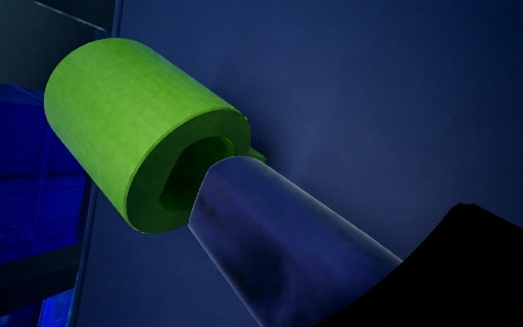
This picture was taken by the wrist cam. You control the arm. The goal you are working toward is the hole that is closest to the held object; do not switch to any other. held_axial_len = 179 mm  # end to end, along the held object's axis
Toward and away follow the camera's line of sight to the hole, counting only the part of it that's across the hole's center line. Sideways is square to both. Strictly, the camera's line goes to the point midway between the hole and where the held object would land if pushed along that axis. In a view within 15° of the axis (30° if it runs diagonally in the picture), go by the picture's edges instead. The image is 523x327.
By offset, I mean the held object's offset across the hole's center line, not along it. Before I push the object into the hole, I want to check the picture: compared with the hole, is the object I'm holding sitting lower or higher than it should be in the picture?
higher
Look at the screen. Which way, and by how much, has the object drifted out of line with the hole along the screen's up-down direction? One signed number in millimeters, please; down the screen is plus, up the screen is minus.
-1.7 mm
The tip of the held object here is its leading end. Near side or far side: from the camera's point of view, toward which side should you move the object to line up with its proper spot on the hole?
Near side
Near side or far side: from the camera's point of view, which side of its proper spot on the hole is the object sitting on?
Far side
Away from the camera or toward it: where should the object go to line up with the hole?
Toward it
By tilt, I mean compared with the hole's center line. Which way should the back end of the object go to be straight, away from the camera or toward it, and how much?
Away from the camera, 19 degrees.
